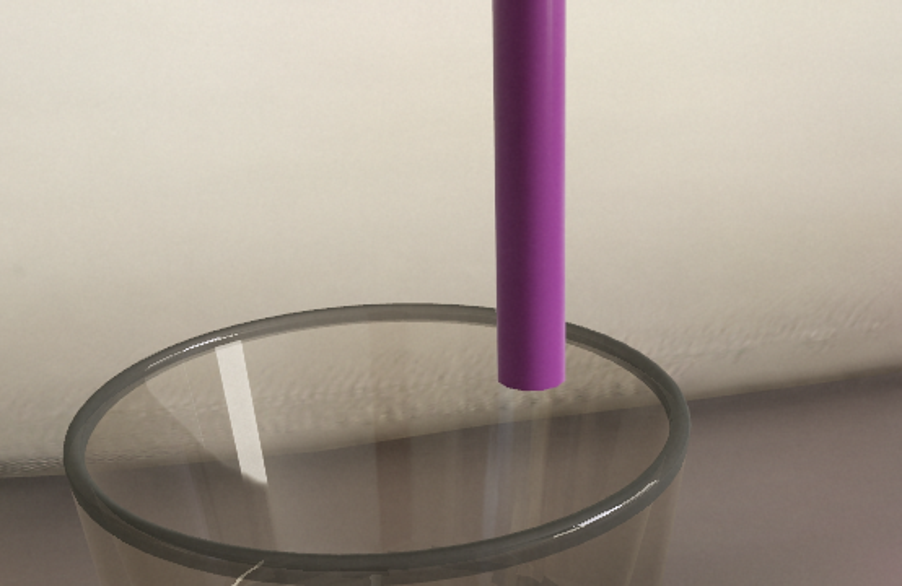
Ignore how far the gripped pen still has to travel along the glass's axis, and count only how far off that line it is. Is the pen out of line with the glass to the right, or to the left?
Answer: right
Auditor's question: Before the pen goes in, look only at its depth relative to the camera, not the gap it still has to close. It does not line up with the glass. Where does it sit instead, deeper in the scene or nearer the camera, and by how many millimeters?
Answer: Nearer the camera, 21.4 mm
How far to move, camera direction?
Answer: 21.4 mm away from the camera.
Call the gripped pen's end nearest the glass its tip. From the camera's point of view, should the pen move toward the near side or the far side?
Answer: Toward the far side.
